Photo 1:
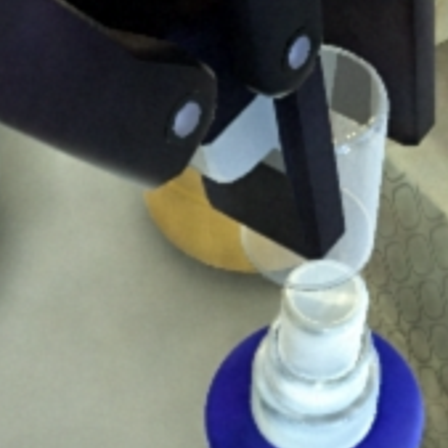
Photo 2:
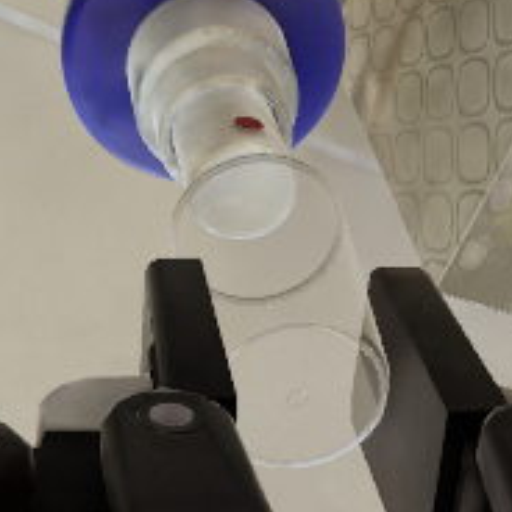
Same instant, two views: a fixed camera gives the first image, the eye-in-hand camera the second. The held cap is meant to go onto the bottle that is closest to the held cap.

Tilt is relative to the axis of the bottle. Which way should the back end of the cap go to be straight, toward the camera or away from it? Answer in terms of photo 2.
Toward the camera, by 1.7°.
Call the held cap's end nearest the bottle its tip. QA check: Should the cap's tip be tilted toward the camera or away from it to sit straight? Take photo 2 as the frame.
The tip should be tilted 1.7° away from the camera.
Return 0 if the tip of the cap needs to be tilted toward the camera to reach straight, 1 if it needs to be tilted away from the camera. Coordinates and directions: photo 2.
1
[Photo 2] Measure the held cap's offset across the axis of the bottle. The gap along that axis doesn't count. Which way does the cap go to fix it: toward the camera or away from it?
Away from the camera, 3.8 mm.
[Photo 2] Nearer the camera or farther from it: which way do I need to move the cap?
Farther from it.
